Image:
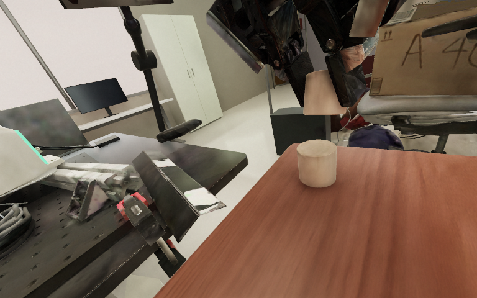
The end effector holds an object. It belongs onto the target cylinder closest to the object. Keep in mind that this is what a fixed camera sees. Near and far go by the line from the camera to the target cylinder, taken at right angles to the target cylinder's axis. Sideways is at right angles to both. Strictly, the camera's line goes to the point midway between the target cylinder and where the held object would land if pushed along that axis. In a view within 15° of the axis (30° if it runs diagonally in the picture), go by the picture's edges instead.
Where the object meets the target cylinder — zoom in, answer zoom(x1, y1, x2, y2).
zoom(240, 60, 370, 190)
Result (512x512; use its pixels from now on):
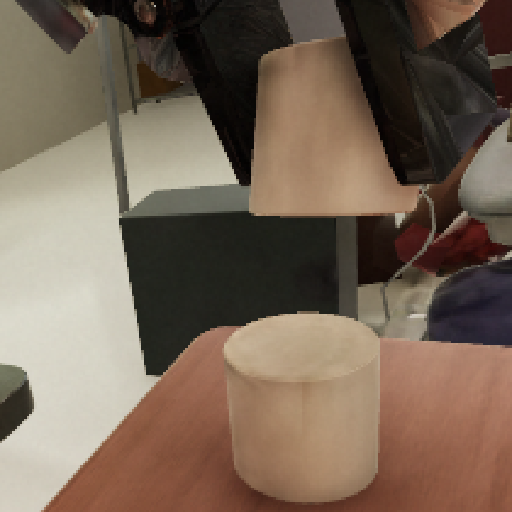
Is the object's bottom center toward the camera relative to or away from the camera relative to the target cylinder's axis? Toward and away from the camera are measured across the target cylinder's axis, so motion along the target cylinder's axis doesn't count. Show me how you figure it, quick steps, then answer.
Bottom at [328, 211], target cylinder at [297, 343]
Gap along the axis ≈ 23.3 mm
Pushed straight on, it lands at [331, 318]
Its miss has a component of 23.4 px away from the camera
Scale that way ≈ 2.25 px/mm
Offset = 23.4 / 2.25 = 10.4 mm
Answer: Away
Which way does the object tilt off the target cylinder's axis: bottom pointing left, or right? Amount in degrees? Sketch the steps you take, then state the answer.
Bottom at [328, 211]
20 mm back along its center line: [337, 102]
If it were straight, that would be at [324, 106]
The difference has a component of 14.4 px right
At about 6.17 px/mm, that's 14.4 / 6.17 = 2.3 mm
Its upper end leans asin(2.3 / 20) = 7° that way, so its bottom points left
Answer: Left, 7°
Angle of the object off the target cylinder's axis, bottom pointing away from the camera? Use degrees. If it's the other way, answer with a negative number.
-15
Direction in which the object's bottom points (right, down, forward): [0.04, 0.97, 0.25]
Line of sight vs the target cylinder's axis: 61°
